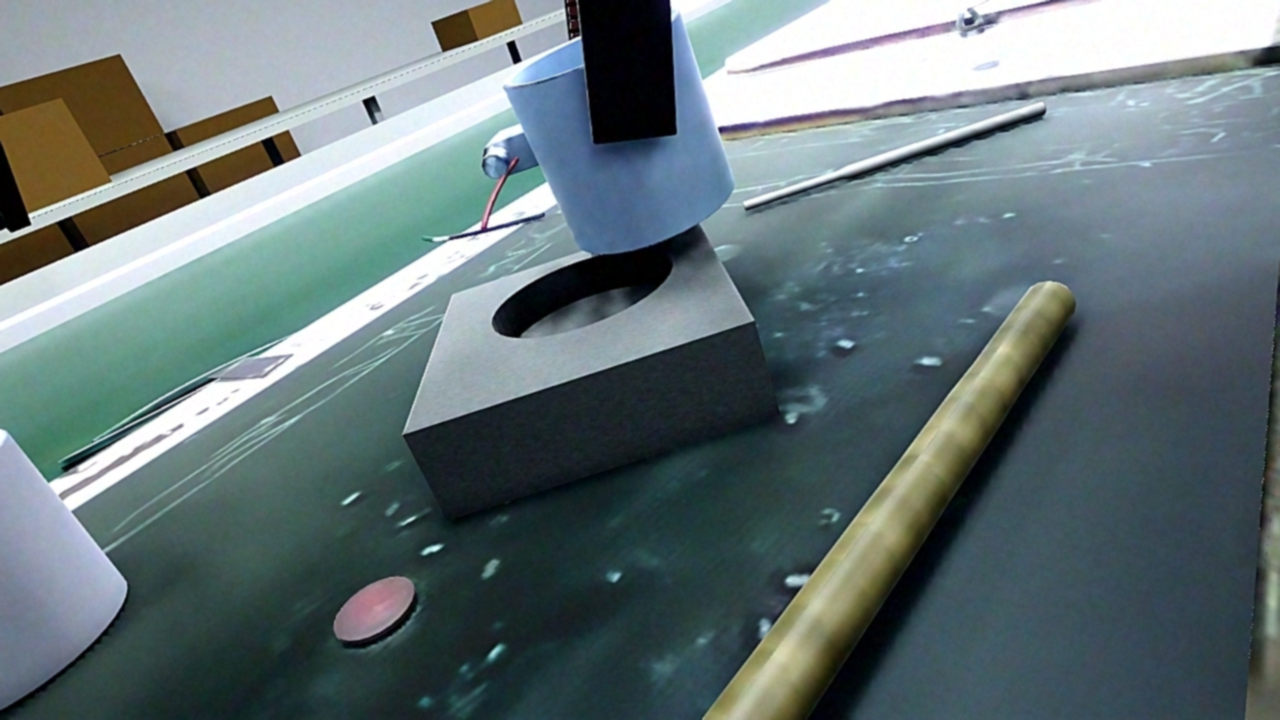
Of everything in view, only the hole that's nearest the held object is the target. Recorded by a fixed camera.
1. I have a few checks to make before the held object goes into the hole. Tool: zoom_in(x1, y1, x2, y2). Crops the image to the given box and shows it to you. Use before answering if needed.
zoom_in(480, 0, 1060, 580)
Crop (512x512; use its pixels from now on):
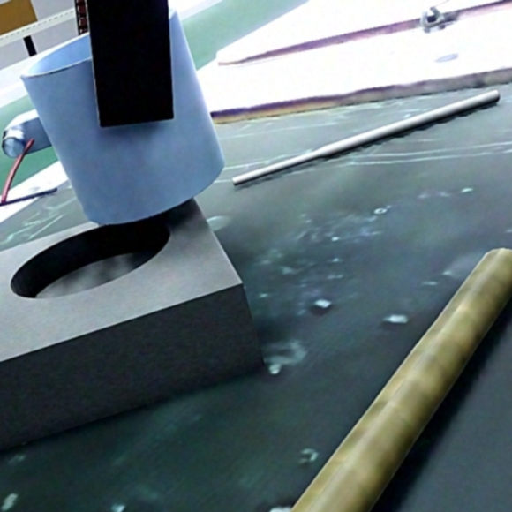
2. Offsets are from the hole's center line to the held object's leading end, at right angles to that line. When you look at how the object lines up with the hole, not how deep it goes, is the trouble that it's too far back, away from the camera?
Yes
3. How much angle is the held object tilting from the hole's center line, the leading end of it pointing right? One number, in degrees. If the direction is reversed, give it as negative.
+4.1
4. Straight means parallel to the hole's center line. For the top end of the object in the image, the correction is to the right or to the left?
right
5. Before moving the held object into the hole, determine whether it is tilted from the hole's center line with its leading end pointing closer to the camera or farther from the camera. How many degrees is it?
farther, 4.1°
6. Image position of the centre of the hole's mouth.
(89, 256)
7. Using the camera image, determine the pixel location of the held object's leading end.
(153, 186)
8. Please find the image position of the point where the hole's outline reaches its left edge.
(10, 283)
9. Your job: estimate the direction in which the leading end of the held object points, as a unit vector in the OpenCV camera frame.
[0.36, 0.80, 0.49]
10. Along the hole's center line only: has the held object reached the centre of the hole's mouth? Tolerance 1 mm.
no
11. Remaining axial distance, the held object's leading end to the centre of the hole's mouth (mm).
11.7 mm
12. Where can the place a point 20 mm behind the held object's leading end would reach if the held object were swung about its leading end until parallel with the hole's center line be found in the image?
(137, 134)
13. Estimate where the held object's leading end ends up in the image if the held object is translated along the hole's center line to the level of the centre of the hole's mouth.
(162, 214)
